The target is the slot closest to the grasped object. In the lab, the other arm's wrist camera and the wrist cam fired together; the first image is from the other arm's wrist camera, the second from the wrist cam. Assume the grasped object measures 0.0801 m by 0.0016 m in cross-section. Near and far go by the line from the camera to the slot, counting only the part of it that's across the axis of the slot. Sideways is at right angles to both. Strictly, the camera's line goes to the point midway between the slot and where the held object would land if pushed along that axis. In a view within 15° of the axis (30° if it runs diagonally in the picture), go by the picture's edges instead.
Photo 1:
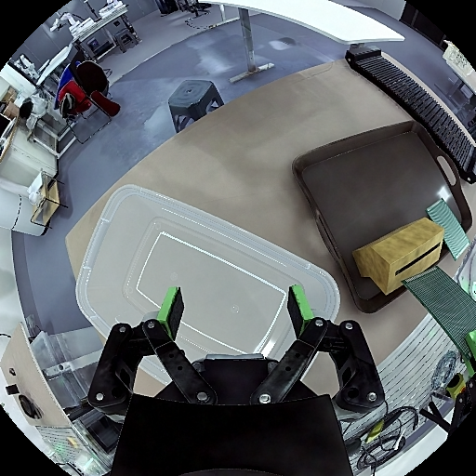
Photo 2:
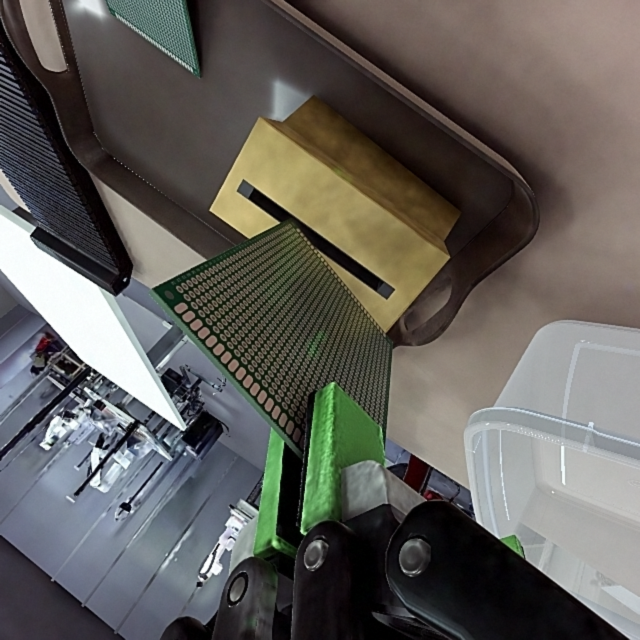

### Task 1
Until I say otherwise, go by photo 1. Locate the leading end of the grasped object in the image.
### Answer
[420, 273]
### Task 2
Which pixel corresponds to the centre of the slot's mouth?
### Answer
[420, 257]
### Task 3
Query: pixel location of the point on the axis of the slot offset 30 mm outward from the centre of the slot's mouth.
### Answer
[434, 270]
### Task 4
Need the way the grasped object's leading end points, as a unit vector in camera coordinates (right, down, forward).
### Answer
[-0.08, -0.45, 0.89]
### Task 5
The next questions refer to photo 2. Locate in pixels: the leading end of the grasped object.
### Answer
[342, 283]
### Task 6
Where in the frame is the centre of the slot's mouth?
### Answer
[316, 240]
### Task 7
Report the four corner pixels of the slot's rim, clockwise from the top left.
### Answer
[254, 188], [384, 282], [376, 291], [248, 198]
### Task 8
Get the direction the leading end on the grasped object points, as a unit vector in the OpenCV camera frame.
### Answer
[0.19, -0.35, 0.92]
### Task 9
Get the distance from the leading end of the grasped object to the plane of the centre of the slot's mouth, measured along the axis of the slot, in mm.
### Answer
22.8
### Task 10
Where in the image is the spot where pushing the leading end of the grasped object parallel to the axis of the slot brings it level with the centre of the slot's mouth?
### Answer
[348, 271]
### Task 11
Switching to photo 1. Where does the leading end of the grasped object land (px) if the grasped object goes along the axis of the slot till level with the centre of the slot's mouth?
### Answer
[409, 263]
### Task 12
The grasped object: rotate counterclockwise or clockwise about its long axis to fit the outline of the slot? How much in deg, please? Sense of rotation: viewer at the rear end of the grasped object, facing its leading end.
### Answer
15° counterclockwise
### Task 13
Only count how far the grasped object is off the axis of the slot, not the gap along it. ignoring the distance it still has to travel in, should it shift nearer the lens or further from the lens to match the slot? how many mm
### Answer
further from the lens, 18.6 mm
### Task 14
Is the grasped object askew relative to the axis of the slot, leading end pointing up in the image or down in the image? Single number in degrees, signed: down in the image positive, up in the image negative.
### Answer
0
